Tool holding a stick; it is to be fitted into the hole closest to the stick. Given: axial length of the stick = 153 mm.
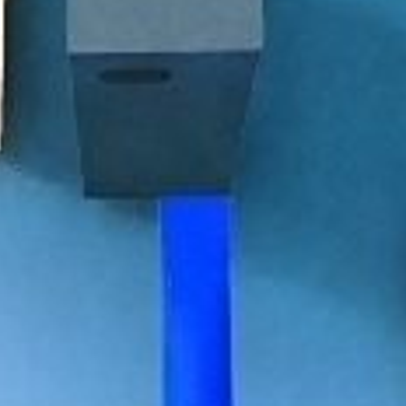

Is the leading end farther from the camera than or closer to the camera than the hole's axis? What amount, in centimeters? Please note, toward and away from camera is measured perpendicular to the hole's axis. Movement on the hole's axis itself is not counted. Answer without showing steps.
0.32 cm closer
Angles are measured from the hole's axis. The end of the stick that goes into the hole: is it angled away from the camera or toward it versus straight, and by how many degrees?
Away from the camera, 13°
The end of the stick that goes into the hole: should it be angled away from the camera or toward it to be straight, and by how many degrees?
Toward the camera, 13°
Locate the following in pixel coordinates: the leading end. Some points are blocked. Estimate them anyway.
(194, 197)
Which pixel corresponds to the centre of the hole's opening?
(135, 76)
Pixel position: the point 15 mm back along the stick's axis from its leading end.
(196, 313)
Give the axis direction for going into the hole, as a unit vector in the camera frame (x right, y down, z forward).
[-0.01, -1.00, 0.04]
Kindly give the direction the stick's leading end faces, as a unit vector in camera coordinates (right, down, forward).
[0.00, -0.96, 0.27]
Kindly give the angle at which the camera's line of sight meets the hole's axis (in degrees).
74
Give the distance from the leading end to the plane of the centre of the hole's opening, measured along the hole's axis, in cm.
1.59
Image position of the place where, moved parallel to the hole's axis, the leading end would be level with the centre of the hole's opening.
(193, 67)
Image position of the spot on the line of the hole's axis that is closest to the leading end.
(136, 204)
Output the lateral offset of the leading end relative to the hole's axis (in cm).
0.78
